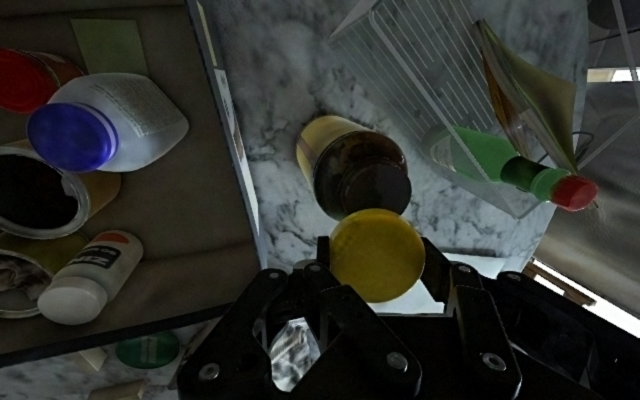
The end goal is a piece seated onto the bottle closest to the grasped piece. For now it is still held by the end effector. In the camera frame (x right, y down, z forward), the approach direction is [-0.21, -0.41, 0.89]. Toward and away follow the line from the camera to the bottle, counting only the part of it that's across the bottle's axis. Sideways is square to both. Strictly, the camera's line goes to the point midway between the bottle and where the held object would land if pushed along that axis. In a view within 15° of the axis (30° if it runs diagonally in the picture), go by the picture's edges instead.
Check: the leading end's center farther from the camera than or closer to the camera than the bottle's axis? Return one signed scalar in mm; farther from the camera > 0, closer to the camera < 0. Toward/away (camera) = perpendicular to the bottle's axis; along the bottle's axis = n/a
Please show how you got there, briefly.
Leading end at (371, 251), bottle at (379, 199)
Gap along the axis ≈ 30.5 mm
Pushed straight on, it lands at (355, 226)
Its miss has a component of 6.7 px farther from the camera
Scale that way ≈ 1.14 px/mm
Offset = 6.7 / 1.14 = 5.9 mm
=> 5.9
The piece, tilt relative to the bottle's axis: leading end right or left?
Right
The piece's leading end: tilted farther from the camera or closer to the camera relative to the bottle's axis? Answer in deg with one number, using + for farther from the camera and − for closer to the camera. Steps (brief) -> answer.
If it were straight, the piece would be seen about 43° from end-on
It's seen about 29° from end-on
Its tail end leans 43 - 29 = 14° closer to the camera, so its leading end points farther from the camera
=> 14
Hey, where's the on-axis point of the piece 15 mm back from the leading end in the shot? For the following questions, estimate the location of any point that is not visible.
(376, 263)
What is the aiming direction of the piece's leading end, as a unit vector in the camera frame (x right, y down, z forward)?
[0.03, -0.28, 0.96]
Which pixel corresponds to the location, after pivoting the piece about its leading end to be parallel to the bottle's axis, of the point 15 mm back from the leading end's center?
(381, 266)
